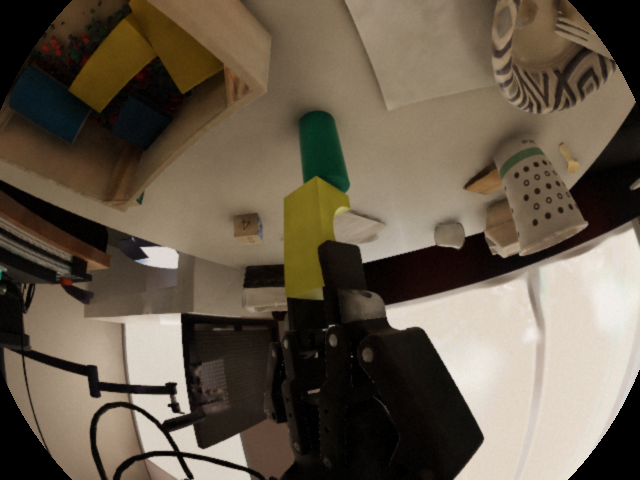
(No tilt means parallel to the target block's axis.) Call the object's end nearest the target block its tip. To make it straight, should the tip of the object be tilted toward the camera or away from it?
The tip should be tilted 4° toward the camera.

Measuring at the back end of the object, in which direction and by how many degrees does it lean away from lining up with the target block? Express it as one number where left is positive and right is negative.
+2°

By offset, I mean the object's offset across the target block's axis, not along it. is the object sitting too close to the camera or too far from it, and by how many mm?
too far from the camera, 1.9 mm

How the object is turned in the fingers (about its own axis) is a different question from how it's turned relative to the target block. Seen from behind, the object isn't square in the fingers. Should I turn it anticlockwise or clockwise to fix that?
anticlockwise

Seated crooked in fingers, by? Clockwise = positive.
+12°

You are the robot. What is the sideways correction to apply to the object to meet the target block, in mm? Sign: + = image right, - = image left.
+7.5 mm

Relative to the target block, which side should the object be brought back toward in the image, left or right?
Right
